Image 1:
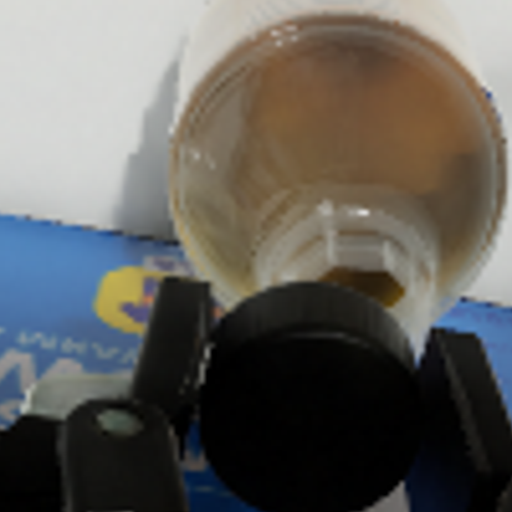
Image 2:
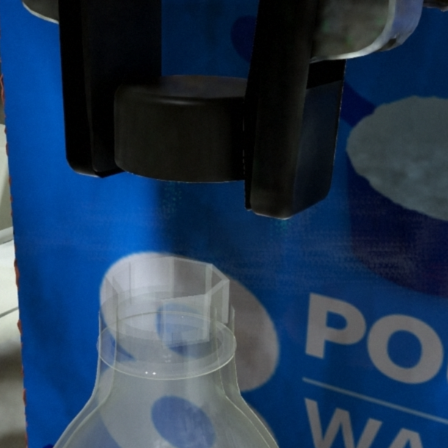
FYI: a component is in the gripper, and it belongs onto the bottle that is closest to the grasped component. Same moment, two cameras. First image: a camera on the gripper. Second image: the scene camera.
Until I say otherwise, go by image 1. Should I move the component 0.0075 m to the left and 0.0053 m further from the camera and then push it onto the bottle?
No. That move goes the wrong way. Shift the component 0.0075 m to the right and 0.0053 m further from the camera. Then slide it straight on.
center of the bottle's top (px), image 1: [355, 329]
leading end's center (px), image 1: [307, 380]
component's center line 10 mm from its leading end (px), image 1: [310, 416]
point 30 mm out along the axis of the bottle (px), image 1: [366, 427]
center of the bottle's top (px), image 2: [167, 277]
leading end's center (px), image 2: [199, 161]
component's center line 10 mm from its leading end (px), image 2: [199, 104]
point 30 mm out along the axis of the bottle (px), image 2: [169, 127]
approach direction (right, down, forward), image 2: [-0.05, 0.92, 0.38]
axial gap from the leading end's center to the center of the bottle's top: 0.0256 m
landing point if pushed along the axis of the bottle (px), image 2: [196, 291]
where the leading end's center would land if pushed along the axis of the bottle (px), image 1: [304, 301]
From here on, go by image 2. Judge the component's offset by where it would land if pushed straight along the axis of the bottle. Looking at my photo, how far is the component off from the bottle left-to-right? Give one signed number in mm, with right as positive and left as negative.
+5.6 mm
